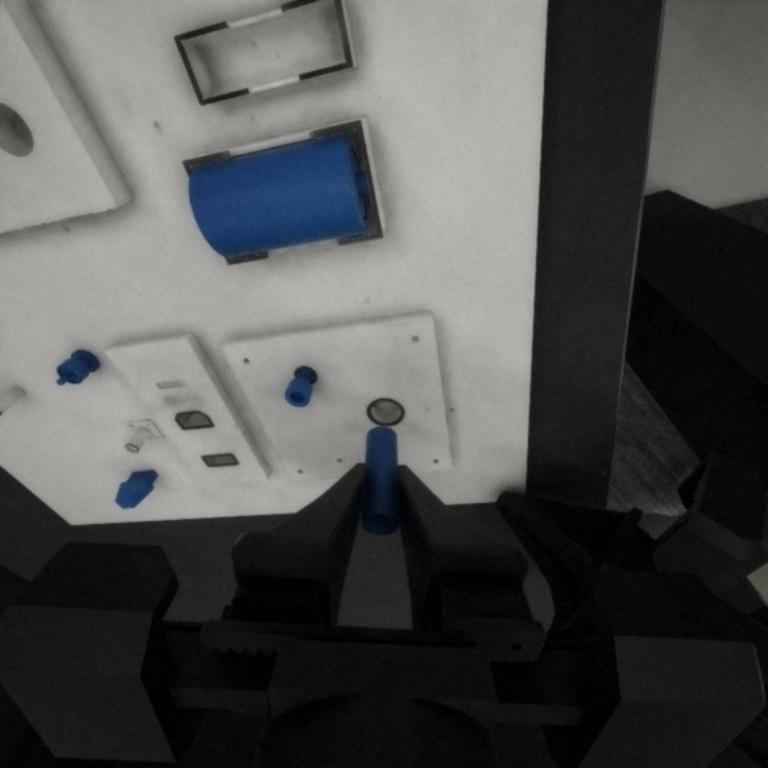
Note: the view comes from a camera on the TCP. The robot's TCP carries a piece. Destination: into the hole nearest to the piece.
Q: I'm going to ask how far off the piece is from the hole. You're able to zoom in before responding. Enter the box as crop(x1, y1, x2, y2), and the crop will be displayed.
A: crop(290, 390, 480, 580)
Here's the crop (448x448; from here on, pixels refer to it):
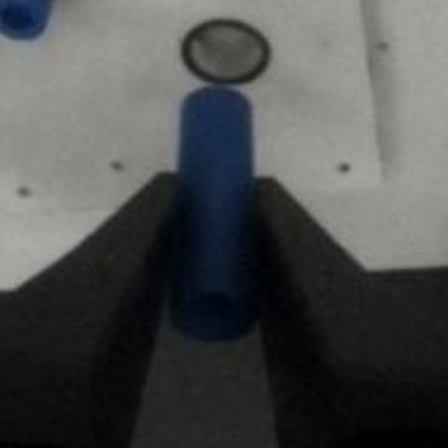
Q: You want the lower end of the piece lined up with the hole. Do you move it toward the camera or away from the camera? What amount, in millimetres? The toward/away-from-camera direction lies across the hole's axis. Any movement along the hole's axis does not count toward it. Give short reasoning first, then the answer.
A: Leading end at (216,109), hole at (225,53)
Gap along the axis ≈ 22.1 mm
Pushed straight in, it lands at (223,43)
Its miss has a component of 9.7 px toward the camera
Scale that way ≈ 3.09 px/mm
Offset = 9.7 / 3.09 = 3.1 mm
So: 3.1 mm away
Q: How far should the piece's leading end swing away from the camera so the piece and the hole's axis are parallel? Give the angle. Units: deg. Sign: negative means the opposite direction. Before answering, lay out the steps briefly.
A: If it were straight, the piece would be seen about 46° from end-on
It's seen about 47° from end-on
Its back end leans 47 - 46 = 1° away from the camera, so its leading end points toward the camera
So: 1
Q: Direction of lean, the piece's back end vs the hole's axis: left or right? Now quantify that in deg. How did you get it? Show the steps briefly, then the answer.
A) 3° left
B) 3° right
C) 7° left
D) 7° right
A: Leading end at (216,109)
50 mm back along its center line: (210,315)
If it were straight, that would be at (195,312)
The difference has a component of 15.2 px right
At about 5.62 px/mm, that's 15.2 / 5.62 = 2.7 mm
Its back end leans asin(2.7 / 50) = 3° that way, so its leading end points left
So: B
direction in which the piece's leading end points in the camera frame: [0.02, -0.63, 0.78]
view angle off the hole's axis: 42°
